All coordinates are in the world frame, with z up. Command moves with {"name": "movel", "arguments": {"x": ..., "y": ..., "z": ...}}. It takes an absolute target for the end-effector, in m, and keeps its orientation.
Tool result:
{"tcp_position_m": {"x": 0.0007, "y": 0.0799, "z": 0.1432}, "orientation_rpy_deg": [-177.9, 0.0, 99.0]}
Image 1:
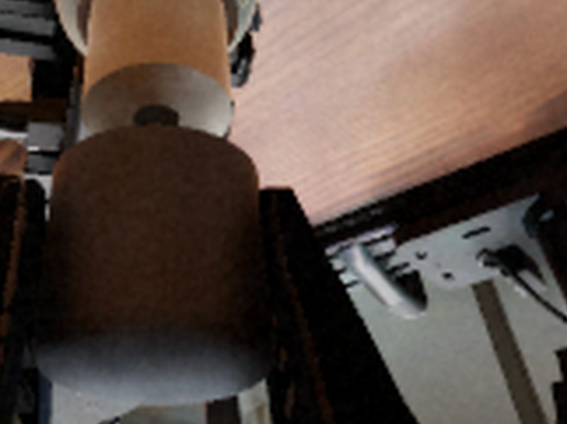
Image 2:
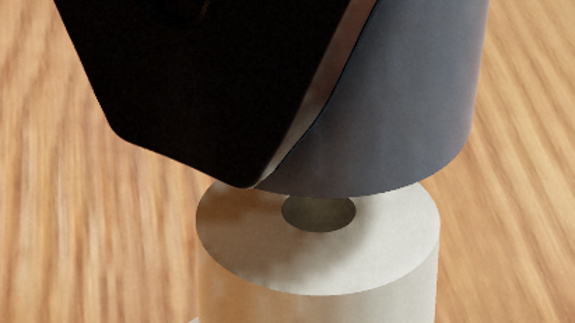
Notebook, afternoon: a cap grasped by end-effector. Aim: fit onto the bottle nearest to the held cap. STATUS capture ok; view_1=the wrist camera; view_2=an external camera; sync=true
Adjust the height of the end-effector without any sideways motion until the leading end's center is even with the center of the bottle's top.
{"name": "movel", "arguments": {"x": 0.0007, "y": 0.0799, "z": 0.1298}}
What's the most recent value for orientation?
[-177.9, 0.0, 99.0]
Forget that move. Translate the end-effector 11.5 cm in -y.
{"name": "movel", "arguments": {"x": 0.0007, "y": -0.0351, "z": 0.1432}}
